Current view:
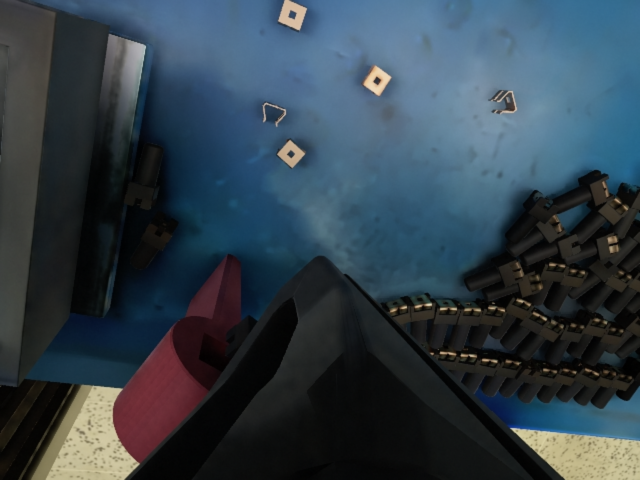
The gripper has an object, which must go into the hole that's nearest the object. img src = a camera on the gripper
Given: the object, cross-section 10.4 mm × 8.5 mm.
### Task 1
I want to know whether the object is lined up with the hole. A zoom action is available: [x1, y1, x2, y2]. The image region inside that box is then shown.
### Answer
[150, 290, 300, 440]
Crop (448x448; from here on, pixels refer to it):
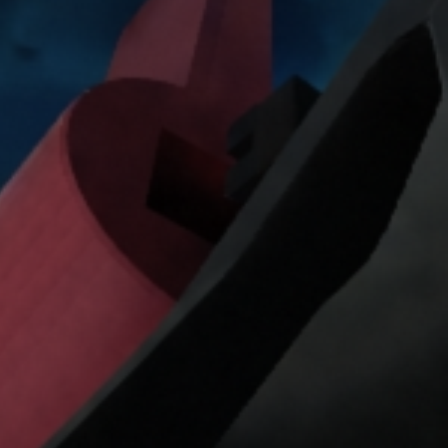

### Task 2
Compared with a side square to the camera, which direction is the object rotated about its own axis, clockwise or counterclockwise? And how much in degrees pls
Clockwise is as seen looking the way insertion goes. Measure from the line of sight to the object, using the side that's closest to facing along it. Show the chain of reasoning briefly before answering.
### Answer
Across its leading end, its midline runs from x=225, y=163 to x=318, y=225
Square to the camera, that would run from x=233, y=144 to x=312, y=245
So it's rolled about 33° counterclockwise
Answer: counterclockwise, 33°

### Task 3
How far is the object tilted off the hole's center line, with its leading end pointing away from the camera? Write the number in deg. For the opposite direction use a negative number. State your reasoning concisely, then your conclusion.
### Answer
If it were straight, the object would be seen about 61° from end-on
It's seen about 61° from end-on
Its tail end leans 61 - 61 = 0°
Answer: 0

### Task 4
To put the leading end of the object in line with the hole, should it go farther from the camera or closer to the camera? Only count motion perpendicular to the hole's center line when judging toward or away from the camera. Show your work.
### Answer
Leading end at x=273, y=195, hole at x=221, y=202
Gap along the axis ≈ 5.2 mm
Pushed straight in, it lands at x=235, y=239
Its miss has a component of 18.9 px closer to the camera
Scale that way ≈ 6.41 px/mm
Offset = 18.9 / 6.41 = 2.9 mm
Answer: farther

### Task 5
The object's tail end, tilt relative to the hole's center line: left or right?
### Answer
right

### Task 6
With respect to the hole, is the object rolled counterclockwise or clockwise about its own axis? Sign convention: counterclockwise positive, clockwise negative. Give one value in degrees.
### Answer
6

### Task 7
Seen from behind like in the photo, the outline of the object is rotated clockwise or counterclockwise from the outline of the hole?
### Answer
counterclockwise
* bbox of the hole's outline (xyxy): [145, 126, 288, 284]
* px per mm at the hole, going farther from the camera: 6.2
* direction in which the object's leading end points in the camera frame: [-0.74, 0.64, 0.22]
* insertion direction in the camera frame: [-0.63, 0.75, 0.20]
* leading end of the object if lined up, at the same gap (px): x=258, y=159
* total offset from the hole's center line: 4.1 mm
